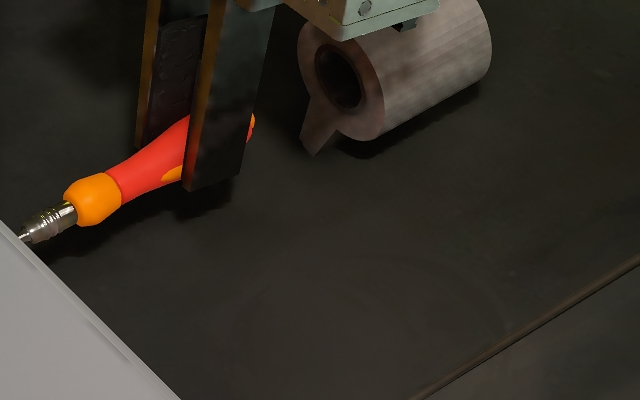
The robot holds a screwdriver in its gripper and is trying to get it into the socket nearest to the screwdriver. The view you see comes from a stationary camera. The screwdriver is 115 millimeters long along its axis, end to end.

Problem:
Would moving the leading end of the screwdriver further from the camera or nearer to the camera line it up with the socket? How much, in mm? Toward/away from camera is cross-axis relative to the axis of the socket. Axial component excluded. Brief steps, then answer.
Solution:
Leading end at [250, 114], socket at [340, 80]
Gap along the axis ≈ 40.7 mm
Pushed straight in, it lands at [334, 70]
Its miss has a component of 0.1 px further from the camera
Scale that way ≈ 1.38 px/mm
Offset = 0.1 / 1.38 = 0.1 mm
=> 0.1 mm nearer
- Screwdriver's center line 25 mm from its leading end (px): [196, 143]
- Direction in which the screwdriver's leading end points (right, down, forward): [0.76, -0.44, 0.48]
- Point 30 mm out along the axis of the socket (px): [278, 113]
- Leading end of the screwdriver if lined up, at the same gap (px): [256, 125]
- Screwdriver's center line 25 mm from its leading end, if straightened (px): [196, 143]
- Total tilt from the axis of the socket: 0°
